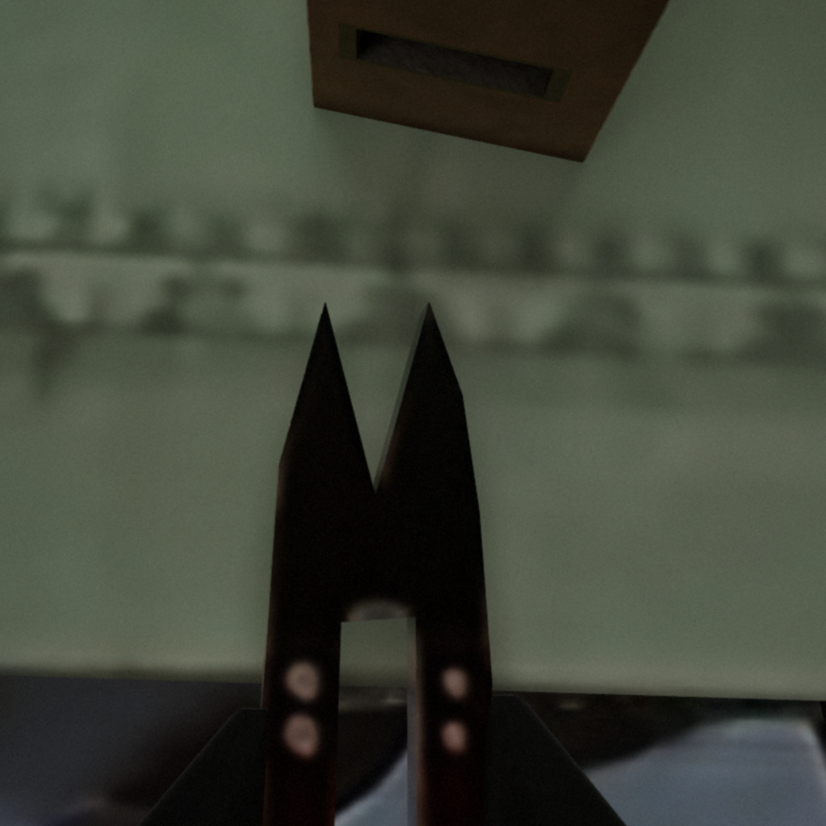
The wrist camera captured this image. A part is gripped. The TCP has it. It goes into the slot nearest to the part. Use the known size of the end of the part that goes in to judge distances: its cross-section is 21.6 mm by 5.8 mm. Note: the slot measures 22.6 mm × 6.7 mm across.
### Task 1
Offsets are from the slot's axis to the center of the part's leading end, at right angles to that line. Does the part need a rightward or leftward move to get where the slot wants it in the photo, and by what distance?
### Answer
Rightward, 2.8 mm

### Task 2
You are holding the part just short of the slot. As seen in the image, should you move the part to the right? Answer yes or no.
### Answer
Yes

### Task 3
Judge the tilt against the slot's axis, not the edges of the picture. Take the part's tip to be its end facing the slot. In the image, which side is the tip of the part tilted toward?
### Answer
Left

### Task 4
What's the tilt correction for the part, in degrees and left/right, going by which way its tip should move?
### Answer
11.3° right
